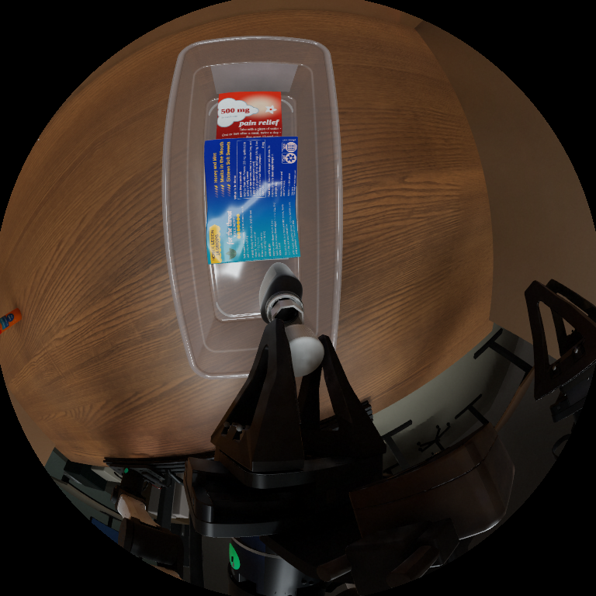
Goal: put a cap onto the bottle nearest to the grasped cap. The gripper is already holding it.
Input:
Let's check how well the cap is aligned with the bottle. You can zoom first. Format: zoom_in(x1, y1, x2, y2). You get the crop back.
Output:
zoom_in(240, 290, 350, 400)
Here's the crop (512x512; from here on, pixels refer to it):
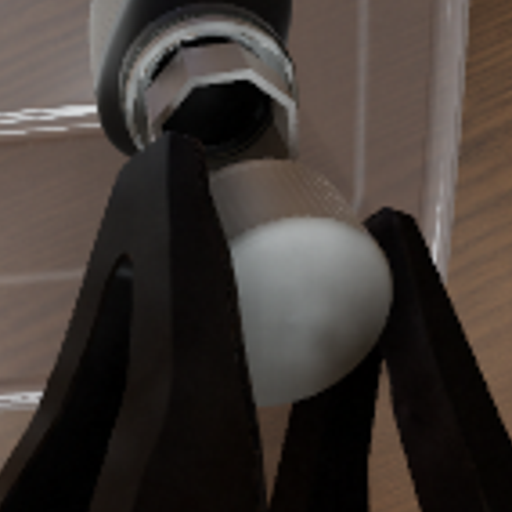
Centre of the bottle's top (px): (226, 141)
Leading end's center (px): (251, 255)
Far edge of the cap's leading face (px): (280, 332)
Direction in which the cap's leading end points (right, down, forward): [-0.32, -0.32, 0.89]
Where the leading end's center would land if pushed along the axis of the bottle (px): (223, 177)
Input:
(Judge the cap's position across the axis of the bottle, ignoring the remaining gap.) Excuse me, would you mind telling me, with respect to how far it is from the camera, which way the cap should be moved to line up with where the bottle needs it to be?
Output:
Nearer the camera
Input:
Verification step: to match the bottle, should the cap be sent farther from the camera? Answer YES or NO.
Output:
NO
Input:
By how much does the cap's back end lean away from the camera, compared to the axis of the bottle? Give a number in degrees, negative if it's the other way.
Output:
2.3
